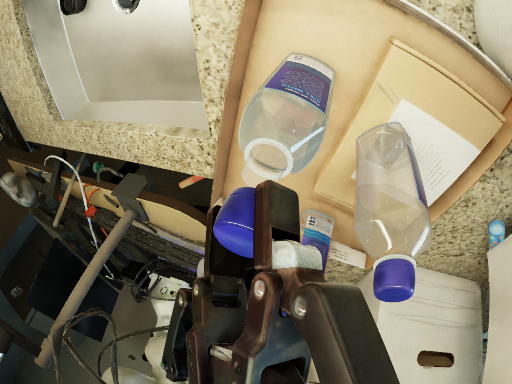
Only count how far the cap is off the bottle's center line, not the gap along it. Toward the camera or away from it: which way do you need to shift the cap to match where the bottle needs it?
Away
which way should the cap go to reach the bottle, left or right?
left
